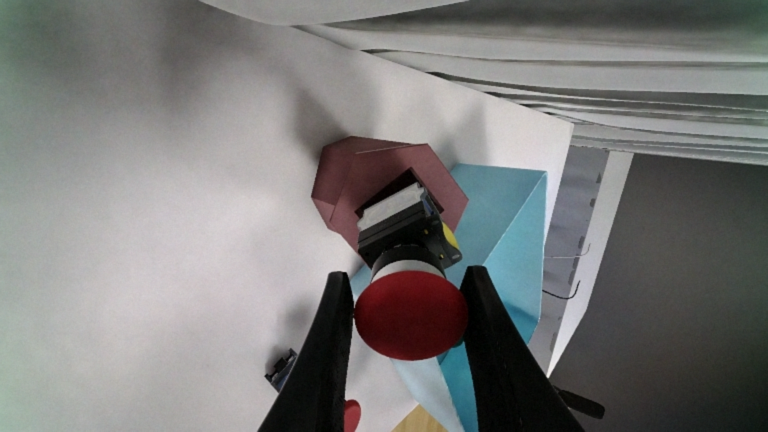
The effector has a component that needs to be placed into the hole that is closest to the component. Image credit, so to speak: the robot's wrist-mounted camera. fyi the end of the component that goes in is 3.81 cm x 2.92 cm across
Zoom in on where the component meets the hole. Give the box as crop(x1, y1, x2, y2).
crop(260, 90, 550, 380)
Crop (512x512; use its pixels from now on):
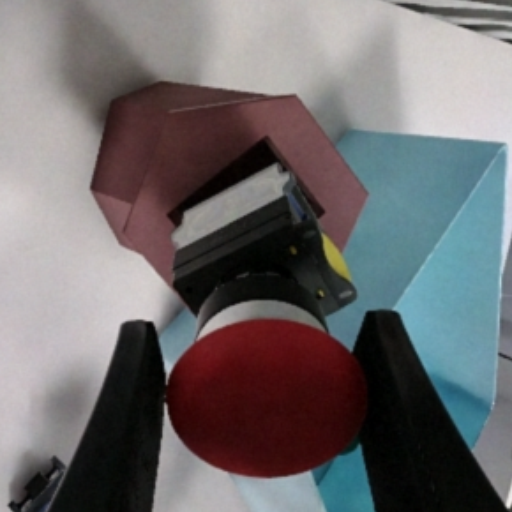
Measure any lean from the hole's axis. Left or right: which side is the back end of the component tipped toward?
Left
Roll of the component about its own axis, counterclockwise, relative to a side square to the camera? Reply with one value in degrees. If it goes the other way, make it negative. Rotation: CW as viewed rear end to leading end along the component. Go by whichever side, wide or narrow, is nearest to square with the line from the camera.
26
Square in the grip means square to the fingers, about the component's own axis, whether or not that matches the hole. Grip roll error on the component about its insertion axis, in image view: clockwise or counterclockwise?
counterclockwise
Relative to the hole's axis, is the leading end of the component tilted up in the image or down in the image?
up
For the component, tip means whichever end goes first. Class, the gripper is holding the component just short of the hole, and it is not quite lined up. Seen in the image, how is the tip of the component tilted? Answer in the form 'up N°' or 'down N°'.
up 16°
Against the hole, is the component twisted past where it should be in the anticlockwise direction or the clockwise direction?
clockwise
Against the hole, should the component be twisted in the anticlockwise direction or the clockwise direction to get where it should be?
anticlockwise
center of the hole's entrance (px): [246, 213]
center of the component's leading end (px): [252, 222]
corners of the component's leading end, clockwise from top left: [179, 211], [279, 157], [323, 233], [228, 280]
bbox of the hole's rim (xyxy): [165, 134, 326, 288]
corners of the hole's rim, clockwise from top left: [165, 214], [267, 134], [326, 212], [227, 288]
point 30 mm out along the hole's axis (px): [257, 235]
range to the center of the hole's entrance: 18.0 cm
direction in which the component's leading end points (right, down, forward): [0.02, -0.47, 0.88]
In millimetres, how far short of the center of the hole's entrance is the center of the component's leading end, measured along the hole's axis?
Hard to tell when looking along the axis: about 7 to 26 mm. A look from the side would help.
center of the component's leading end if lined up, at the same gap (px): [250, 221]
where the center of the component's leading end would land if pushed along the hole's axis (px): [248, 214]
